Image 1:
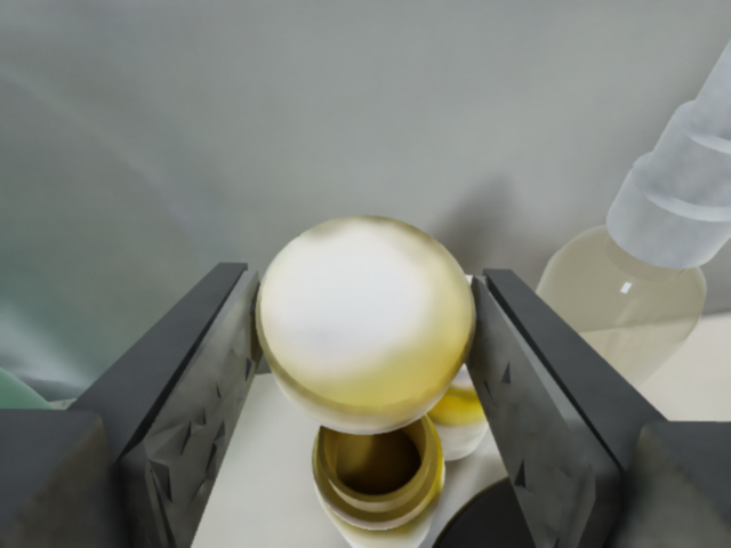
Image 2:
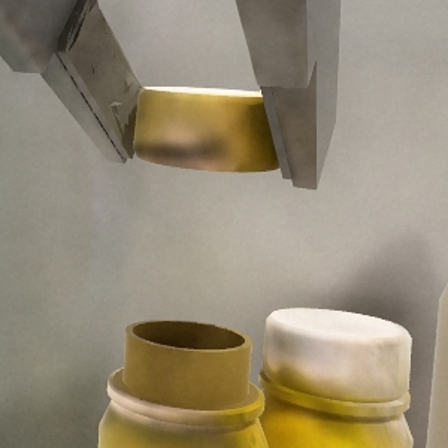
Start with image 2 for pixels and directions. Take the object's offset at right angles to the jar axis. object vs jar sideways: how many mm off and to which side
1.7 mm, right
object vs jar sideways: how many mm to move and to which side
1.7 mm, left
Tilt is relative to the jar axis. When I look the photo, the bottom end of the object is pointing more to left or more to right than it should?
left
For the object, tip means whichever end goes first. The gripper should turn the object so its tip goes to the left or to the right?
So the tip goes to the right.
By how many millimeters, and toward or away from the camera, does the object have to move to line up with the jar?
5.1 mm toward the camera.
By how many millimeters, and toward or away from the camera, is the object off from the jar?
5.1 mm away from the camera.
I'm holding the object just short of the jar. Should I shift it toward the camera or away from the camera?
I should shift it toward the camera.
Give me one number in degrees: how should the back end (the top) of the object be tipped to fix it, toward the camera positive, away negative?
-10°
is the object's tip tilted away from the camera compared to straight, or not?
yes
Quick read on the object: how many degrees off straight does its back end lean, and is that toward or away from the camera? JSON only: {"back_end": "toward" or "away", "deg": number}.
{"back_end": "toward", "deg": 10}
